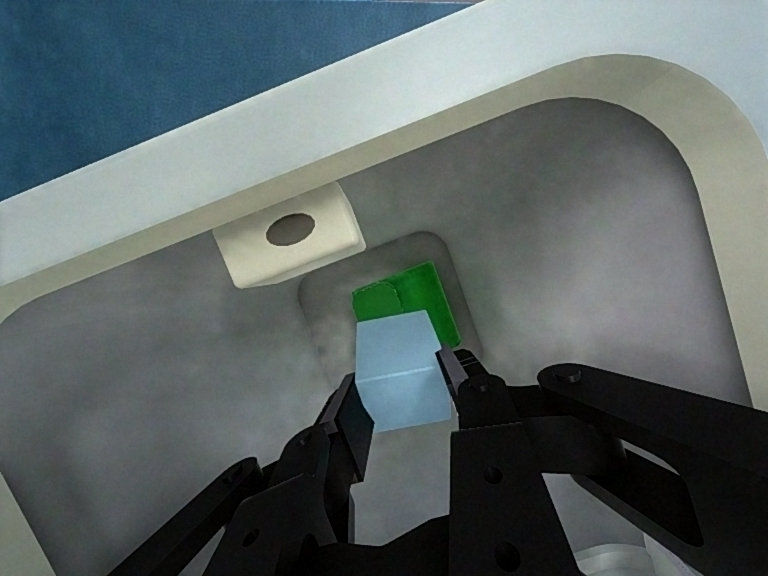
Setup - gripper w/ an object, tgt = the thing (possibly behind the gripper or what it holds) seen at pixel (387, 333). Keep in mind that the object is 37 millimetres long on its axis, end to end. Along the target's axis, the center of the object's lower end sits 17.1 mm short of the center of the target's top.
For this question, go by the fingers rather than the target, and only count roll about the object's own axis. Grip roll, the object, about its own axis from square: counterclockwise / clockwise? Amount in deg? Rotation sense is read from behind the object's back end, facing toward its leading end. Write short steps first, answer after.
Across its leading end, its midline runs from [363, 347] to [428, 335]
Square in the fingers, that would run from [365, 351] to [427, 330]
So it's rolled about 11° clockwise
Final answer: 11 deg clockwise
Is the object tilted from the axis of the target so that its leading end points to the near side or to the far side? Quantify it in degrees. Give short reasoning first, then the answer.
If it were straight, the object would be seen about 18° from end-on
It's seen about 42° from end-on
Its back end leans 42 - 18 = 24° to the far side, so its leading end points to the near side
Final answer: 24 deg to the near side
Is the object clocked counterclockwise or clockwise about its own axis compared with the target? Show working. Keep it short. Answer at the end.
Across its leading end, its midline runs from [363, 347] to [428, 335]
Matched to the target, that would run from [365, 351] to [427, 330]
So it's rolled about 10° clockwise
Final answer: Clockwise
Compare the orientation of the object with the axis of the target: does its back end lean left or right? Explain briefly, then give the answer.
Leading end at [396, 341]
30 mm back along its center line: [404, 387]
If it were straight, that would be at [398, 363]
The difference has a component of 4.7 px right
At about 2.33 px/mm, that's 4.7 / 2.33 = 2.0 mm
Its back end leans asin(2.0 / 30) = 4° that way, so its leading end points left
Final answer: Right
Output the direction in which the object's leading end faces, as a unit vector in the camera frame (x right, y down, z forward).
[-0.08, -0.49, 0.87]
